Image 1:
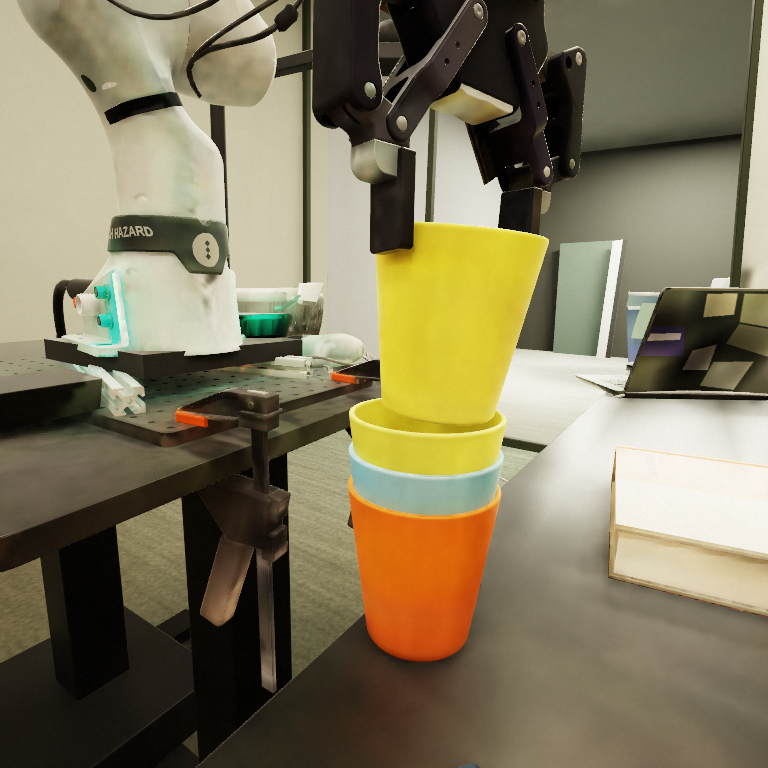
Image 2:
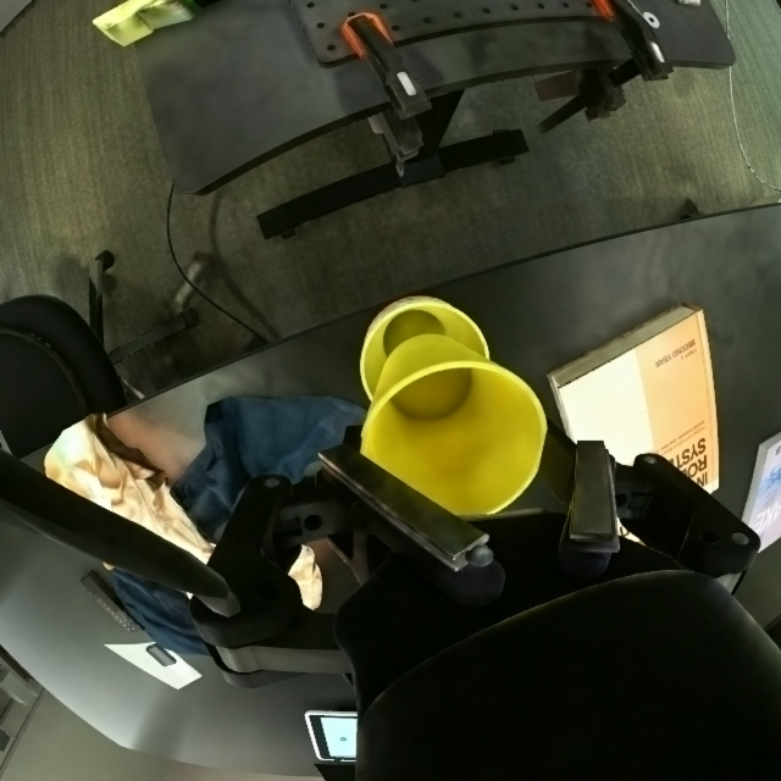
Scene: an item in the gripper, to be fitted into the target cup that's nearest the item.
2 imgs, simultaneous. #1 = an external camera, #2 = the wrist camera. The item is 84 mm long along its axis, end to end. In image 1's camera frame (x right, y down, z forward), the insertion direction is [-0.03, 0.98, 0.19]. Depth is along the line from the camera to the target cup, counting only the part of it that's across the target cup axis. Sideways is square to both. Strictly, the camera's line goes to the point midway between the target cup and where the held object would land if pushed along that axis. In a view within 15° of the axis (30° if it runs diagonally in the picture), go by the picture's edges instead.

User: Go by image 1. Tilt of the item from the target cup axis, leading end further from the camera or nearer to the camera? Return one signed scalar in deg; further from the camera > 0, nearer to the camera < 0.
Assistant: 2
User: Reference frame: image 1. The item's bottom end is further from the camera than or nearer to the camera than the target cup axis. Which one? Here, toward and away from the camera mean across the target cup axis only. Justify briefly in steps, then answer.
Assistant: Image 1: leading end at (437, 408), target cup at (426, 412)
Image 2: leading end at (428, 378), target cup at (426, 367)
Let g be the gap along the axis, d the offset away from image 1's camera, and s the offset to the right in image 1
s ≈ 4.9 mm
In image 1 it looks 2.0 mm out along the axis: 0.97 g + 0.24 d = 2.0
In image 2 it looks -1.4 mm across the axis (right is positive): 0.92 d + 0.39 s = -1.4
Solving: g = 3.0 mm, d = -3.6 mm
Final answer: Nearer
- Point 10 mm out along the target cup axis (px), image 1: (427, 393)
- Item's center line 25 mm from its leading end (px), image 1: (443, 359)
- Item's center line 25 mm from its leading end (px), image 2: (434, 395)
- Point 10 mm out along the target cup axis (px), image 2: (428, 372)
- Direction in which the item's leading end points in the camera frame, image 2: [-0.05, -0.39, 0.92]
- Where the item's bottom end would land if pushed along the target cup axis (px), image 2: (427, 377)
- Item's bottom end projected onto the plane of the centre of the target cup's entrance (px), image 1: (436, 414)
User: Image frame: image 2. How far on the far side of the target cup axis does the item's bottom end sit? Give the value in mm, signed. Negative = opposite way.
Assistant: 6.0
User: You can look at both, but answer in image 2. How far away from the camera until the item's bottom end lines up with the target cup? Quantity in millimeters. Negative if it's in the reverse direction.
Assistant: -6.0
